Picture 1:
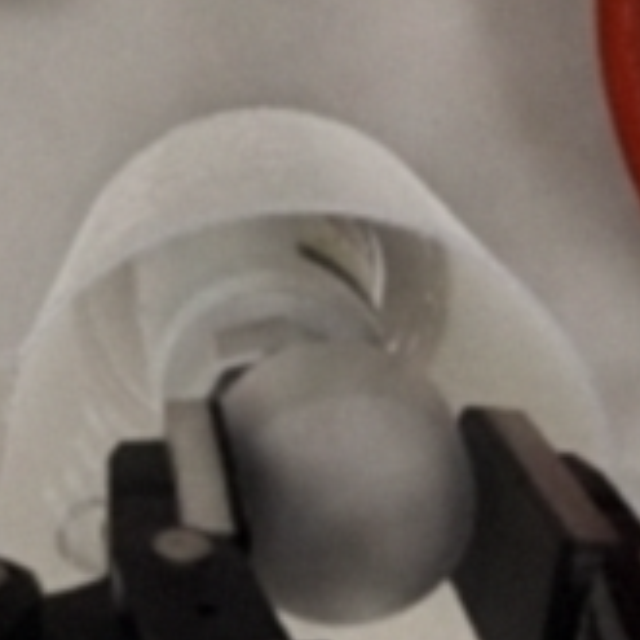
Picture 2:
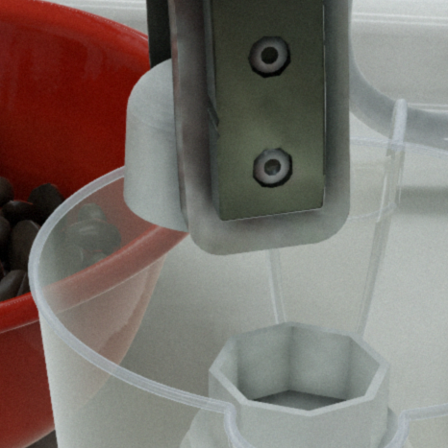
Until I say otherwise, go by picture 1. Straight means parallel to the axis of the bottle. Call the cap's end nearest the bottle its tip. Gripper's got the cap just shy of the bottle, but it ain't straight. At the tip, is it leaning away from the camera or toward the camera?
Away

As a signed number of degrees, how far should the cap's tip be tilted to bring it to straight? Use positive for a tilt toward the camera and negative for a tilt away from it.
+3°

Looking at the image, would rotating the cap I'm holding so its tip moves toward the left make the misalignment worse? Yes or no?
Yes

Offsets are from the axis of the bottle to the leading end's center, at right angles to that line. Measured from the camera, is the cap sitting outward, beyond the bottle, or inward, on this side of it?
Inward

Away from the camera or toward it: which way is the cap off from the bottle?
toward

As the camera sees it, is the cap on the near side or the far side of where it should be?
the near side

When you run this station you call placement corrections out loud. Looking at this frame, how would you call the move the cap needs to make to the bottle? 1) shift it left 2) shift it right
1

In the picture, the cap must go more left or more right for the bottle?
More left

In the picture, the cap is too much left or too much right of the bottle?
Too much right
